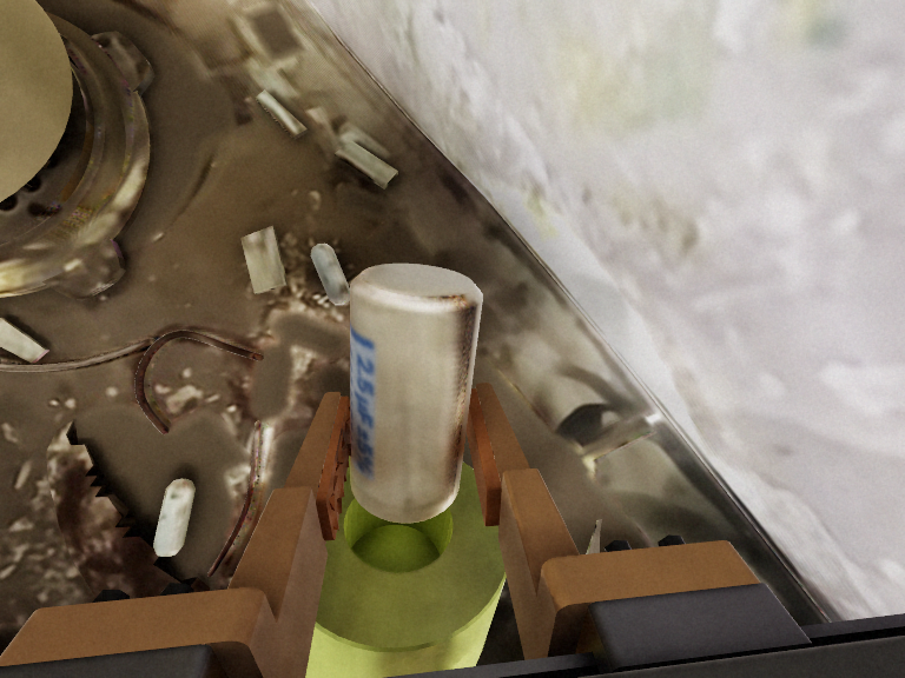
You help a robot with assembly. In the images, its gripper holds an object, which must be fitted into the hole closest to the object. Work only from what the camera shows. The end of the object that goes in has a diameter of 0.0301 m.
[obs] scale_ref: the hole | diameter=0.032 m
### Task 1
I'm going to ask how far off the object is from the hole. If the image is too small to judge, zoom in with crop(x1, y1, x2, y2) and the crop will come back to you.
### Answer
crop(220, 268, 630, 678)
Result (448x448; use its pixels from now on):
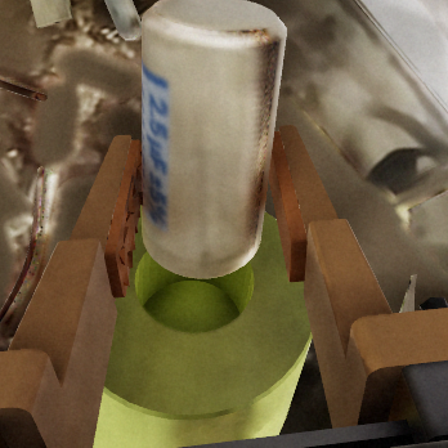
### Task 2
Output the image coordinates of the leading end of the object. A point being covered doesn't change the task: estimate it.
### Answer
[202, 233]
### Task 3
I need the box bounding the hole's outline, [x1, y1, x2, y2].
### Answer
[135, 230, 253, 332]
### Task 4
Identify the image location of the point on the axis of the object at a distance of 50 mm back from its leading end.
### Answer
[218, 51]
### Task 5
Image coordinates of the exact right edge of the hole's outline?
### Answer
[254, 280]
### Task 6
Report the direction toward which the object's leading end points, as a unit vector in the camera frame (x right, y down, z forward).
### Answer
[-0.12, 0.90, 0.41]
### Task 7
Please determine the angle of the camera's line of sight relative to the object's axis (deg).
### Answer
46 degrees
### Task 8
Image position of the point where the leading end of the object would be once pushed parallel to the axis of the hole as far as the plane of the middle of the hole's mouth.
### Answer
[197, 275]
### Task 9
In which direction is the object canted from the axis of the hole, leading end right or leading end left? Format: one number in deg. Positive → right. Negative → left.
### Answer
+1
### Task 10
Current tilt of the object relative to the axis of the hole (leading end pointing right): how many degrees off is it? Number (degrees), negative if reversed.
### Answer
+1
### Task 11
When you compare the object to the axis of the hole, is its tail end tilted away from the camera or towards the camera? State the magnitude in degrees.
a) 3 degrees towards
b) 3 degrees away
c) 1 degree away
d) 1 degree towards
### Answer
b
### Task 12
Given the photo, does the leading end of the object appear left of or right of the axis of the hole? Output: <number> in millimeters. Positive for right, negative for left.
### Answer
+0.4
